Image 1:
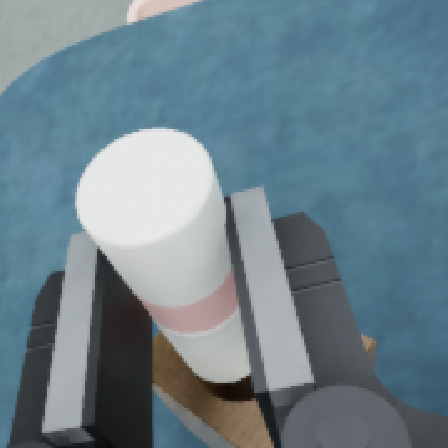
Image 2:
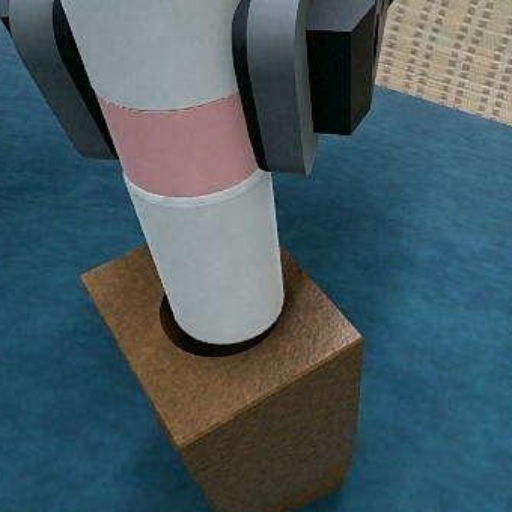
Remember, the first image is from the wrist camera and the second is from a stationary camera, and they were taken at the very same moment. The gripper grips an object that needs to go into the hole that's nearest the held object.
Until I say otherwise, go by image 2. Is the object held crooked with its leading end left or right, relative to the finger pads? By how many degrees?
0°
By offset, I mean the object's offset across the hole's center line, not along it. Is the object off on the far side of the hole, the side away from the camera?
No
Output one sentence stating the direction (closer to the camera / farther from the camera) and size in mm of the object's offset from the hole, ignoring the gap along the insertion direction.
The object is 2.9 mm closer to the camera.
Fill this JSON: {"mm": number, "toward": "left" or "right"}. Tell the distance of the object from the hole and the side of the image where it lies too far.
{"mm": 1.5, "toward": "right"}
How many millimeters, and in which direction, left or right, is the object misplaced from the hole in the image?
1.5 mm, right
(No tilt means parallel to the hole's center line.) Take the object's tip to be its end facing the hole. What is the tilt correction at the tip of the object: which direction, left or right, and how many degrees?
Right, 2°
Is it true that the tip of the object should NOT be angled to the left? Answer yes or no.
yes
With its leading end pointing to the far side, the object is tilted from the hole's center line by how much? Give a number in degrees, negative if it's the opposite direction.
-4
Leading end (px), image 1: (225, 343)
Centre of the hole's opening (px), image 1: (240, 354)
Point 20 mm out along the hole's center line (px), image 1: (222, 314)
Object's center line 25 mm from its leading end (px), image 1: (200, 296)
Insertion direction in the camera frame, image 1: [0.26, 0.49, 0.83]
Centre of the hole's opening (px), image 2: (221, 305)
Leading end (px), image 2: (229, 303)
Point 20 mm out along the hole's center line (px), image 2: (198, 226)
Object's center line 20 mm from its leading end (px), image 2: (208, 213)
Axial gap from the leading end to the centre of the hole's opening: 3.3 mm
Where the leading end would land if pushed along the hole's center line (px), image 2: (232, 314)
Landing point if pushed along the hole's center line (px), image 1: (228, 349)
